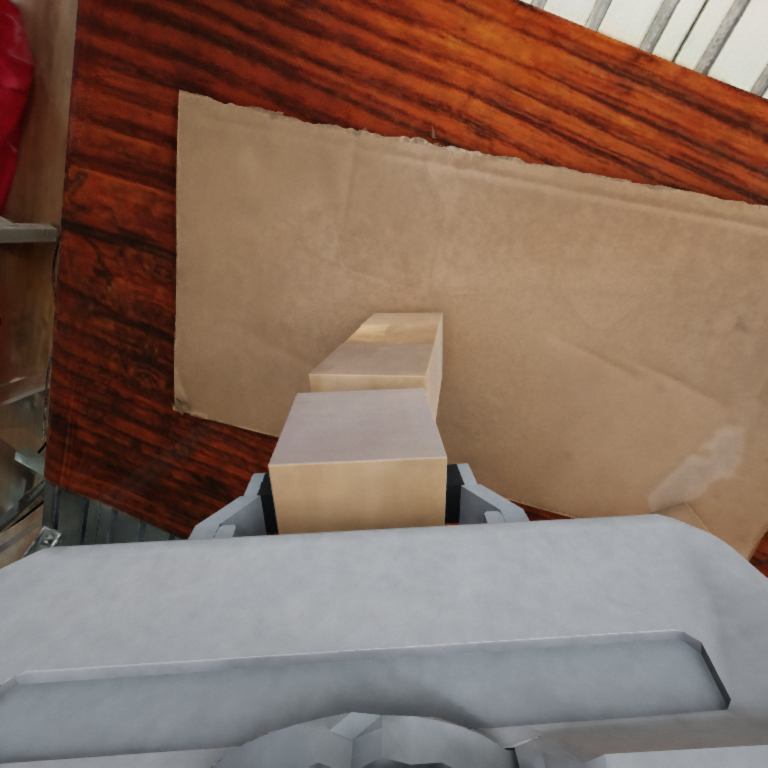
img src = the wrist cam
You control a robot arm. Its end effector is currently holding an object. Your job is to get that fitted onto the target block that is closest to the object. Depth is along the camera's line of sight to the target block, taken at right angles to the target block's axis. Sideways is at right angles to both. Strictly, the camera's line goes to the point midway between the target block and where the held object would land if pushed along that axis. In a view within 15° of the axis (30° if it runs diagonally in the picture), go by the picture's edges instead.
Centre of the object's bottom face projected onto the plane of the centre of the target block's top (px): (367, 438)
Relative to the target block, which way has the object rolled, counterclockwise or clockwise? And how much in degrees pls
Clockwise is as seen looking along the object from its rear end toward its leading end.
1° clockwise
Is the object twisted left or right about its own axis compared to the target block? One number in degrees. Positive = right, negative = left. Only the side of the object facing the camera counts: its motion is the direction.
1
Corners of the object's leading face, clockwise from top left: (296, 392), (424, 387), (422, 496), (309, 501)
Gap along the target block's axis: 9.2 mm
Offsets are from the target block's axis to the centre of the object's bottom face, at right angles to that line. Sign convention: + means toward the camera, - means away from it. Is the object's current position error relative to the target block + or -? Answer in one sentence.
The error is -.
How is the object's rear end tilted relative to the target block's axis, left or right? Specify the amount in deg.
12° right
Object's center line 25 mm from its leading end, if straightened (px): (350, 475)
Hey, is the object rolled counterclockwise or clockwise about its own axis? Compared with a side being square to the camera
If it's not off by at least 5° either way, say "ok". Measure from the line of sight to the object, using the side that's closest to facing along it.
ok
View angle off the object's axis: 31°
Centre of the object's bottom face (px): (363, 447)
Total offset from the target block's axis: 3.7 mm
